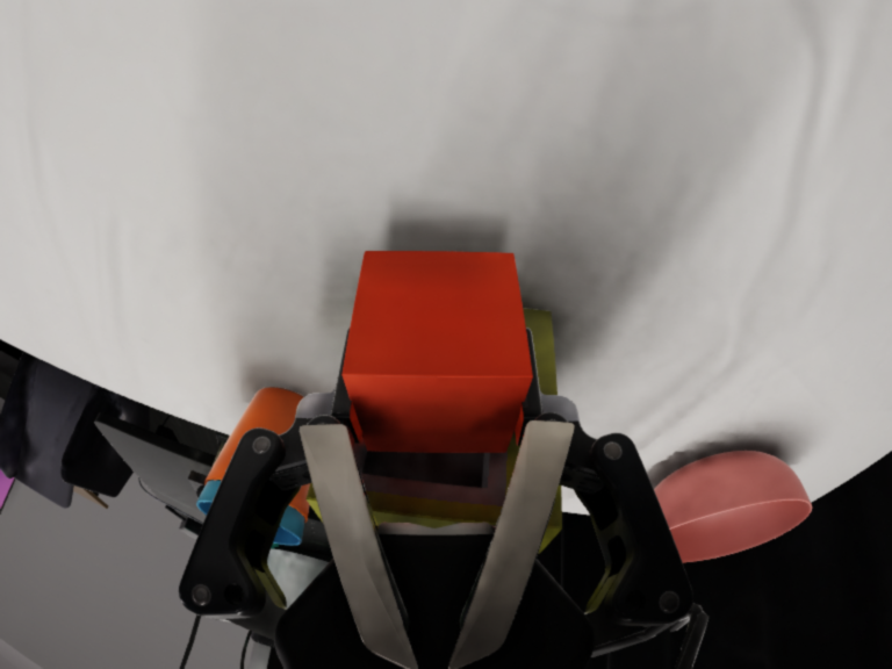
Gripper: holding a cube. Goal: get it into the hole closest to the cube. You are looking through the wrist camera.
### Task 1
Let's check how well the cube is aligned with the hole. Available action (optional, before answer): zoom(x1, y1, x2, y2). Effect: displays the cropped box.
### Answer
zoom(250, 190, 580, 520)
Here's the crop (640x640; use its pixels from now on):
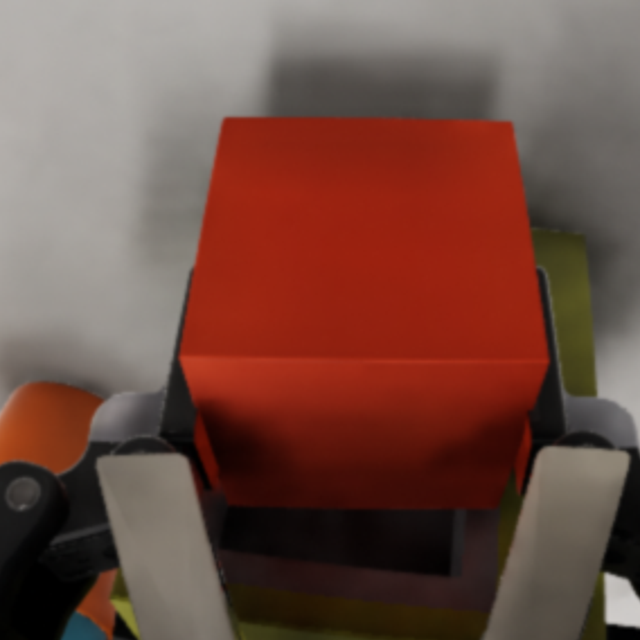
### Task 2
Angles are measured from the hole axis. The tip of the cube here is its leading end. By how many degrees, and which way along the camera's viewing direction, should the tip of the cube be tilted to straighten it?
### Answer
4.0° toward the camera
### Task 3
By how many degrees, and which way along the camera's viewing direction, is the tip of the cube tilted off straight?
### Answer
4.0° away from the camera
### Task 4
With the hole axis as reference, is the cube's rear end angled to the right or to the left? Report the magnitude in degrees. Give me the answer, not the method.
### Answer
0.4° left
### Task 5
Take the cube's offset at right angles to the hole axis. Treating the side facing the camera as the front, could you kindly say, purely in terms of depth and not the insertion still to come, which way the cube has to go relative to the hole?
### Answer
Toward the front
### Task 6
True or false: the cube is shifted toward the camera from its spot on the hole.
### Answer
False
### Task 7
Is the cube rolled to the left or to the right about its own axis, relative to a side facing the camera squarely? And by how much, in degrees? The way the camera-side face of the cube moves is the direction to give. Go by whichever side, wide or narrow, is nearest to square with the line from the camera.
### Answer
0.1° left
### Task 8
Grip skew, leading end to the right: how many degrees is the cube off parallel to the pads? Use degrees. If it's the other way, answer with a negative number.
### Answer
-1.4
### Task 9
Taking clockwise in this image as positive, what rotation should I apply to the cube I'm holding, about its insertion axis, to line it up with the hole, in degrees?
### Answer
+6.3°
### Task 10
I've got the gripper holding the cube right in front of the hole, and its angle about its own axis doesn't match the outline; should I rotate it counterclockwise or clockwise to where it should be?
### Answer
Rotate it 6.3° clockwise.
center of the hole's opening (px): (338, 445)
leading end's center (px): (364, 394)
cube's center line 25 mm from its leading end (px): (364, 326)
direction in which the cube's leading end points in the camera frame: [-0.02, 0.62, 0.78]
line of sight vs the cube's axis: 30.7°
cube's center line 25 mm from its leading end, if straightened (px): (365, 319)
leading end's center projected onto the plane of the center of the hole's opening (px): (364, 403)
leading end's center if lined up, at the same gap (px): (338, 436)
